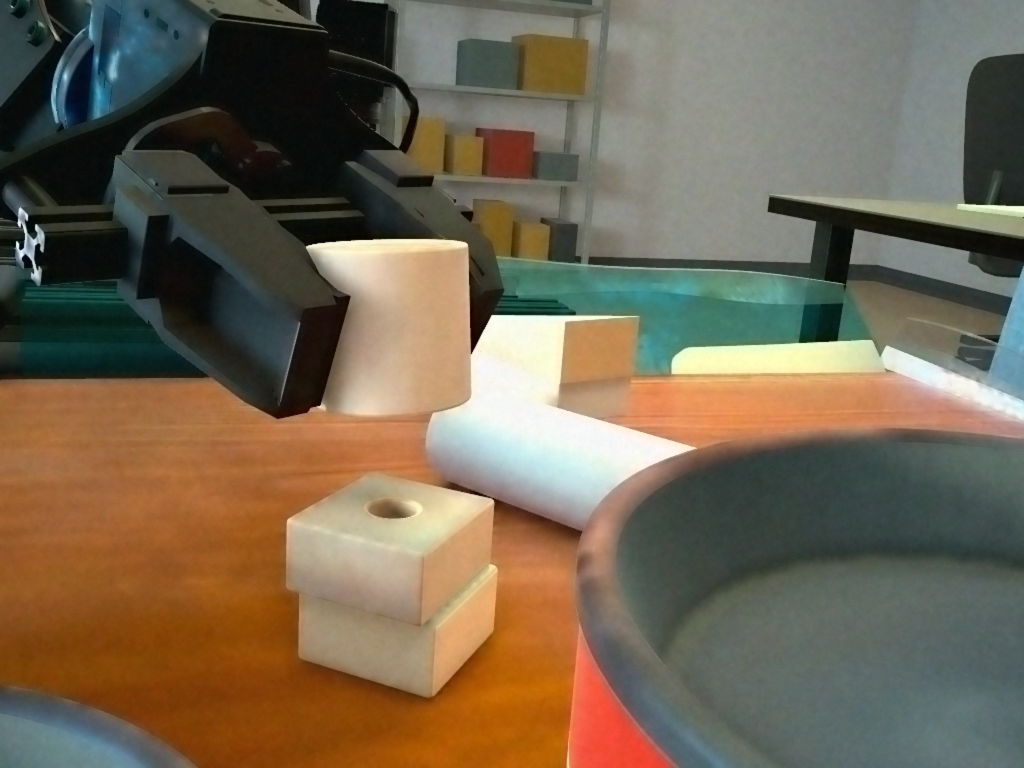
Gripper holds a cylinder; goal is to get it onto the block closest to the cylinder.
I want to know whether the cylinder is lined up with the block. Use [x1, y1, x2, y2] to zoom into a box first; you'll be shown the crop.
[120, 170, 560, 610]
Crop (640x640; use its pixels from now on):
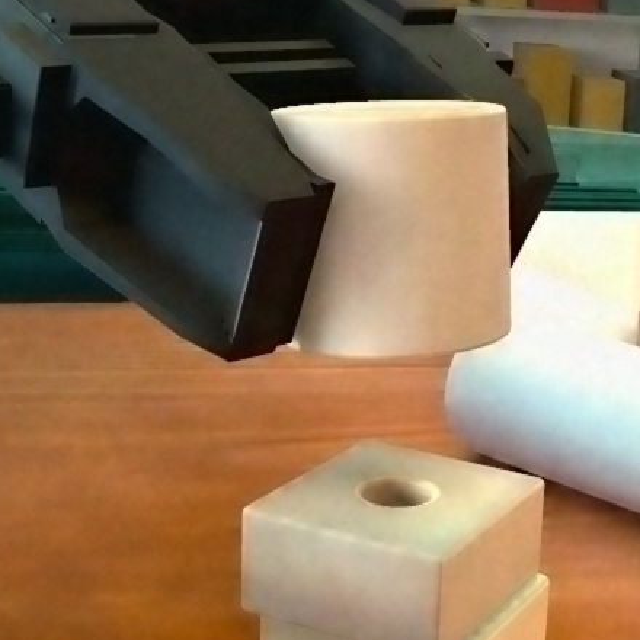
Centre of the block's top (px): (400, 492)
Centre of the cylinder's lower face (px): (397, 333)
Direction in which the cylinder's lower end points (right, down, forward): [0.01, 0.98, 0.21]
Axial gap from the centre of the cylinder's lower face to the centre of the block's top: 22 mm
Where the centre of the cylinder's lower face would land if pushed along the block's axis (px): (391, 487)
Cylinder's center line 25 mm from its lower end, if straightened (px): (404, 144)
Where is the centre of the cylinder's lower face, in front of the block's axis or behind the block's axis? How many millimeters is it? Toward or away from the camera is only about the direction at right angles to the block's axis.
Behind, 2 mm
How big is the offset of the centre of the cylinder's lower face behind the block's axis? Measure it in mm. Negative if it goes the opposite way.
2
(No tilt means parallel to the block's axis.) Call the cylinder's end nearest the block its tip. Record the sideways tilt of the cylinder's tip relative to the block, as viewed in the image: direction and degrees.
Right, 4°
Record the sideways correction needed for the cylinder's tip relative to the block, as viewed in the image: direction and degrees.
Left, 4°
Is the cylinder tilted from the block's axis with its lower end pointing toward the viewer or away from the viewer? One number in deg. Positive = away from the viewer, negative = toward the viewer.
-3
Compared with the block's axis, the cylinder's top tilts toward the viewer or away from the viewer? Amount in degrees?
Away, 3°
